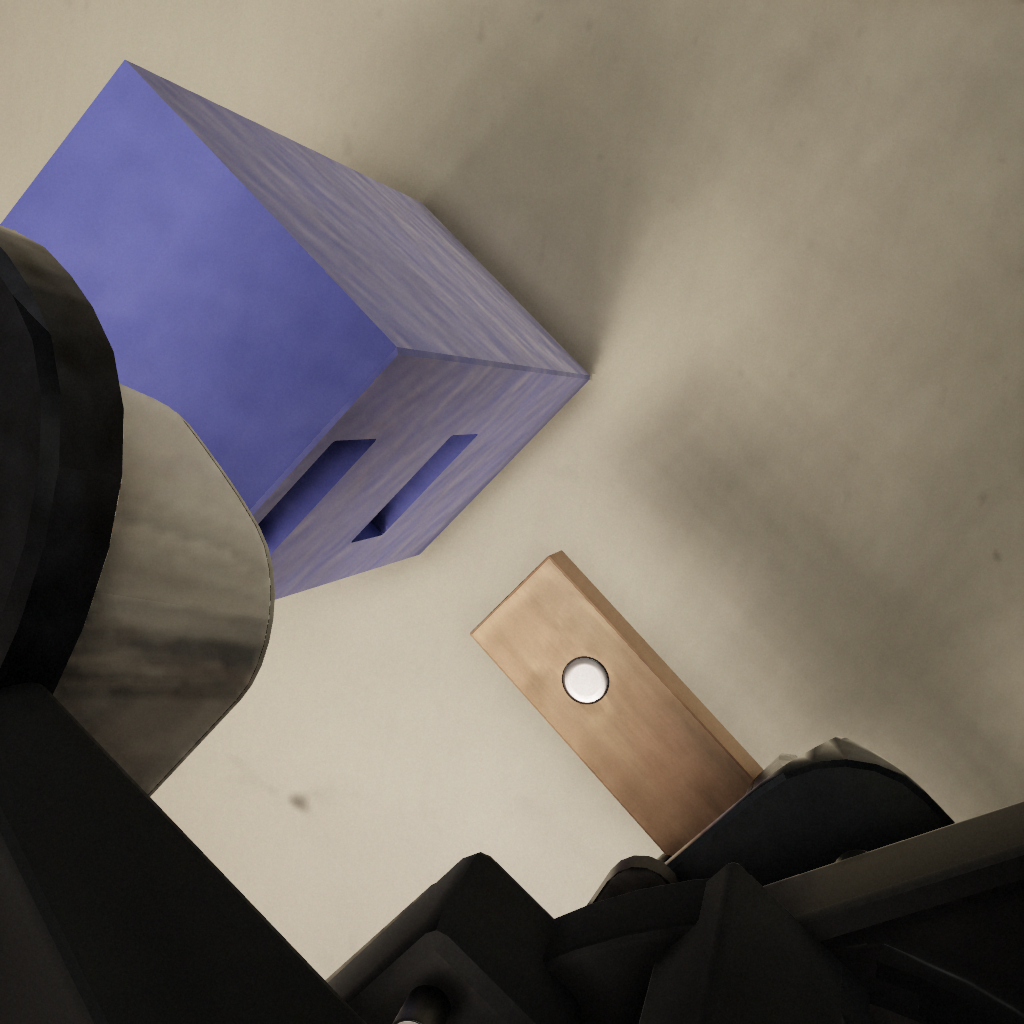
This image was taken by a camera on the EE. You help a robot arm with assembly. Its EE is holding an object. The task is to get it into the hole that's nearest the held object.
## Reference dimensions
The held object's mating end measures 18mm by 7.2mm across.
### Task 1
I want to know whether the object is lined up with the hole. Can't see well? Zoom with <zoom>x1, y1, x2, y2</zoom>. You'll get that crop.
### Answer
<zoom>230, 400, 850, 1020</zoom>
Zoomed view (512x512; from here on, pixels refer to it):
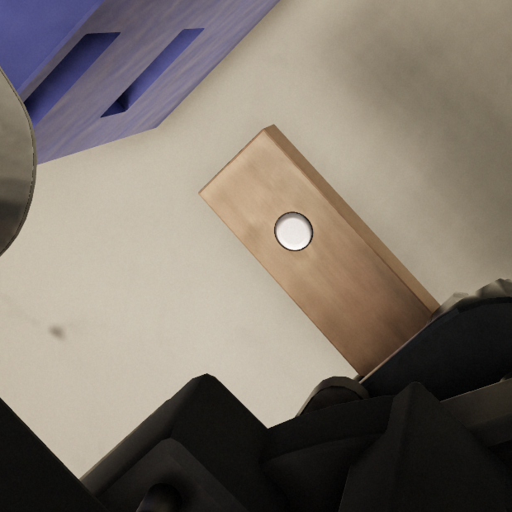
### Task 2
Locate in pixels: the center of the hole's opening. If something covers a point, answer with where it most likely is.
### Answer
(153, 72)
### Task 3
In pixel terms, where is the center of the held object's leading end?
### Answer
(235, 158)
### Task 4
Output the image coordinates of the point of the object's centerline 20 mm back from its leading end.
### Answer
(310, 239)
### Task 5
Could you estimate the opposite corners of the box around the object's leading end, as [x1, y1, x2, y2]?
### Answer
[196, 123, 274, 193]
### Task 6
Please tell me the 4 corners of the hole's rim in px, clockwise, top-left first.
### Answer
(183, 29), (205, 28), (125, 111), (99, 118)
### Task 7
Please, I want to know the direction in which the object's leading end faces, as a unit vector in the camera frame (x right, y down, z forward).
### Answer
[-0.67, -0.73, 0.15]
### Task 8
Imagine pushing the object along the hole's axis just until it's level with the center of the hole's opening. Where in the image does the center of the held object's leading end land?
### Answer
(153, 69)
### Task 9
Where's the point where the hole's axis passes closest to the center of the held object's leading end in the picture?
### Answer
(234, 160)
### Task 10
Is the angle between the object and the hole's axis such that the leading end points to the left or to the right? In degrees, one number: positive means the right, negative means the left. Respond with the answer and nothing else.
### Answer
0
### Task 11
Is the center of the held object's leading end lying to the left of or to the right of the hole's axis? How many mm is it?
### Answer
0 mm
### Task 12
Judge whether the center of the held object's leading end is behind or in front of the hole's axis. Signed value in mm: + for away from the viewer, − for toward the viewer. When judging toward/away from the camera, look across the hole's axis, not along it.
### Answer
-2
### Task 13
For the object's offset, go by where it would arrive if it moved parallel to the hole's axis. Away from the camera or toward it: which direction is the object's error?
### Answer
Toward the camera.
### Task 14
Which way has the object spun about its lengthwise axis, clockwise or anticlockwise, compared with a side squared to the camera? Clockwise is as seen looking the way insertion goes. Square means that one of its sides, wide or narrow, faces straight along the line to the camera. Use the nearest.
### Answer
Anticlockwise
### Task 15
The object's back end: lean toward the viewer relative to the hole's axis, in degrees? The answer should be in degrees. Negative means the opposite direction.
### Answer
0
